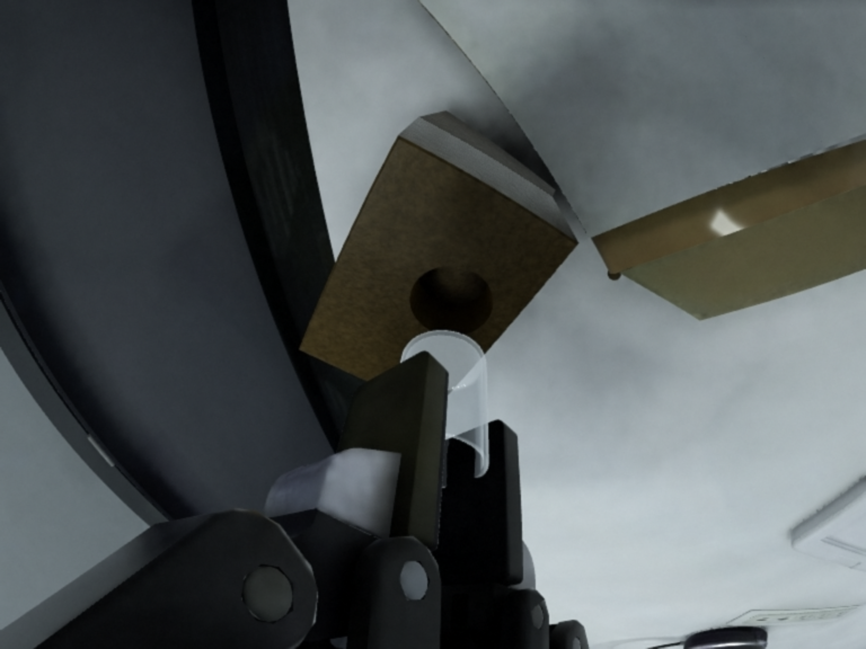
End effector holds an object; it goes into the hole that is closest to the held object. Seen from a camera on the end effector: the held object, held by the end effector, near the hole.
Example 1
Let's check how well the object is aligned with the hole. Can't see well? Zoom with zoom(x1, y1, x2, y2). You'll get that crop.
zoom(360, 240, 550, 430)
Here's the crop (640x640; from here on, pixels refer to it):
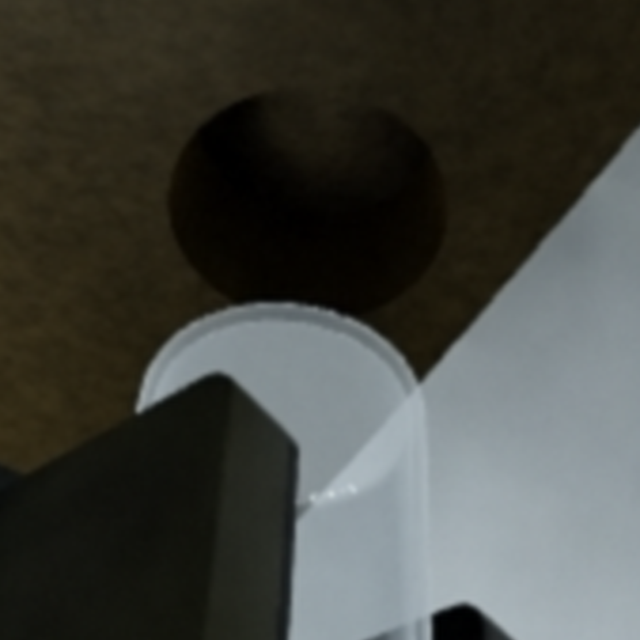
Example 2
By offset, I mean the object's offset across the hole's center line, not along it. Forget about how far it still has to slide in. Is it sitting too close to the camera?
No
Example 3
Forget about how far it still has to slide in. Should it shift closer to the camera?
Yes
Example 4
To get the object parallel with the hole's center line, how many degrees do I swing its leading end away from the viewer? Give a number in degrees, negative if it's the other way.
1
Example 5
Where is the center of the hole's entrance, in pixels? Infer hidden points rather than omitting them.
[307, 211]
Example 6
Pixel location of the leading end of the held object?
[283, 407]
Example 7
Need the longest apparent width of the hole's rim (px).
280
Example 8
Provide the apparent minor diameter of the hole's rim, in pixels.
232
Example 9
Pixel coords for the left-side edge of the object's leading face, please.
[142, 393]
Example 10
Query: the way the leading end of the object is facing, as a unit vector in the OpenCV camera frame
[0.09, -0.61, 0.78]
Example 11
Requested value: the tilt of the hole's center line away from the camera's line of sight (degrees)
34
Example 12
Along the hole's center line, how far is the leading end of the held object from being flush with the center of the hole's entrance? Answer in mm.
24 mm
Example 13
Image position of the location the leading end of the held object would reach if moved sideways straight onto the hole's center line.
[291, 387]
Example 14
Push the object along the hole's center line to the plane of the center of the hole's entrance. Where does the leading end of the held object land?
[300, 230]
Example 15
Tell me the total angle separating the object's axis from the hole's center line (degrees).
1
